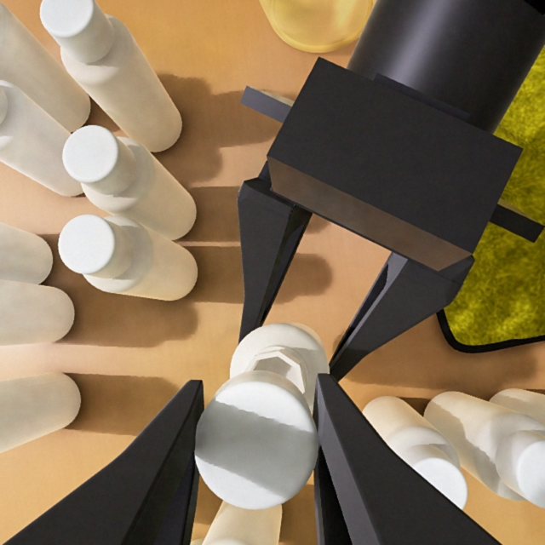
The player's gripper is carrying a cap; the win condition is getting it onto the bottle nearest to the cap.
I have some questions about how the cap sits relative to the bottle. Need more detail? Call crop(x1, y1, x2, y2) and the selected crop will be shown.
crop(160, 310, 350, 500)
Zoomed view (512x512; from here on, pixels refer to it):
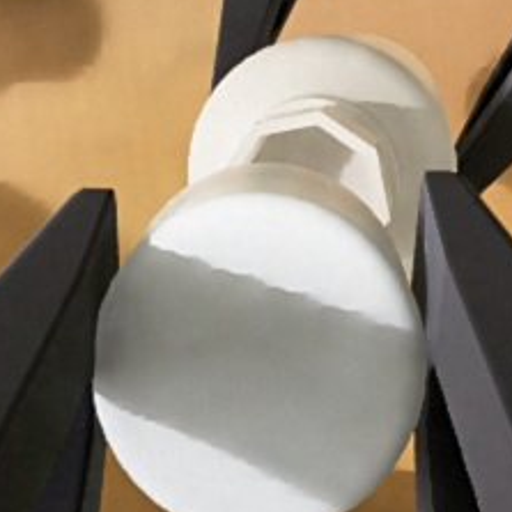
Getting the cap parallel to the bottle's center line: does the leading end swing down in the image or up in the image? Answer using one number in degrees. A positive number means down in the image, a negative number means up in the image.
0
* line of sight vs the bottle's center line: 8°
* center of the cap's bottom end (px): x=266, y=305
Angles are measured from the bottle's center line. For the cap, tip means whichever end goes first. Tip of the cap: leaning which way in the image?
Left
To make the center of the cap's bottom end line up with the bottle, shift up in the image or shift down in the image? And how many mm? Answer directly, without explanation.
up, 5.2 mm
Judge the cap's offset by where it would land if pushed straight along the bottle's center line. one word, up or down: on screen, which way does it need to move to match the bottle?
up
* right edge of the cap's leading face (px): x=408, y=305
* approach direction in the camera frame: [0.08, 0.09, 0.99]
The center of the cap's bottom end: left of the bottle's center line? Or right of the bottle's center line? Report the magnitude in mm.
left, 0.6 mm
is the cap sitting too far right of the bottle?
no
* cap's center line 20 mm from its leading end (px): x=259, y=357
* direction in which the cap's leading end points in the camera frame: [0.00, 0.10, 1.00]
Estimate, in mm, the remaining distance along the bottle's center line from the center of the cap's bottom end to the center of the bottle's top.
Unclear from nearly end-on: roughly 28 to 45 mm. A side view would settle it.
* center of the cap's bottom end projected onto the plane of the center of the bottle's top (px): x=297, y=246
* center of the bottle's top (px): x=303, y=199
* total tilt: 5°
